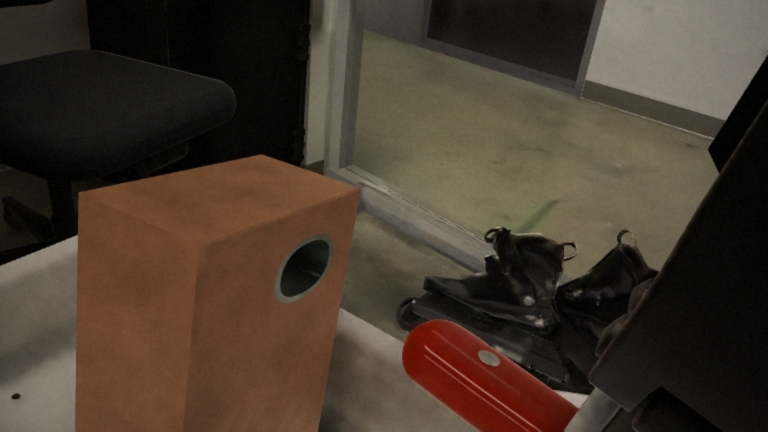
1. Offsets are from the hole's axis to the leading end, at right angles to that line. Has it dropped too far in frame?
Yes
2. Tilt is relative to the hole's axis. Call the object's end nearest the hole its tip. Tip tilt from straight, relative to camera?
3° away from the camera.
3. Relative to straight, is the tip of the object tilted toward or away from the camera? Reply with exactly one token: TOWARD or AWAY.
AWAY
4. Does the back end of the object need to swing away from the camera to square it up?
Yes
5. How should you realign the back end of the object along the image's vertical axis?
Tilt it up
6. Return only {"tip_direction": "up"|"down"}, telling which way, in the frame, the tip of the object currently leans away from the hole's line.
{"tip_direction": "up"}
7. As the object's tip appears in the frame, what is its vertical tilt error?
Tip tilted up
